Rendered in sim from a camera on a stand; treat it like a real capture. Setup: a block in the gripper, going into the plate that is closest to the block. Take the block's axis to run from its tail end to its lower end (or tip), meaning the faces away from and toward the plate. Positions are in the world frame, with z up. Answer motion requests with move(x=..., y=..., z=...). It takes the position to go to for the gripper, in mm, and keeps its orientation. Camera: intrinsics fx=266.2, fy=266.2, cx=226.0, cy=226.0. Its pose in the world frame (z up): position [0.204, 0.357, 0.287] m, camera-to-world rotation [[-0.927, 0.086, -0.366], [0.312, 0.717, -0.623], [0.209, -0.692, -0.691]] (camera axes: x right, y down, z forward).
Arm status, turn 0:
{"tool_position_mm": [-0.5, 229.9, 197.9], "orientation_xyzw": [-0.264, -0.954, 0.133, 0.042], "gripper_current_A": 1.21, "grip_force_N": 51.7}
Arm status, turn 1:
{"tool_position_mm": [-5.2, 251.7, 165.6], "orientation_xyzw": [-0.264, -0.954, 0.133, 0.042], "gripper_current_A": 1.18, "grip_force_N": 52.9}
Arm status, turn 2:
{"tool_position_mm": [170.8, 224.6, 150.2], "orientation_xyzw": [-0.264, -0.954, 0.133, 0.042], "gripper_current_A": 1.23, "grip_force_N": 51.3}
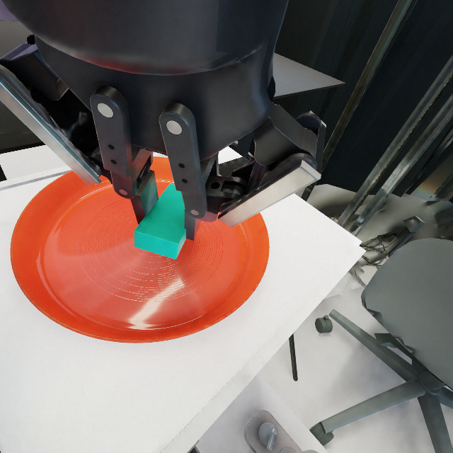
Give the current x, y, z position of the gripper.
[170.8, 224.6, 150.2]
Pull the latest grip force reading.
51.3 N
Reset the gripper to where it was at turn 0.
move(x=-0.5, y=229.9, z=197.9)
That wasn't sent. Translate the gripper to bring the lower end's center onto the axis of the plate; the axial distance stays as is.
move(x=179.9, y=209.0, z=150.2)
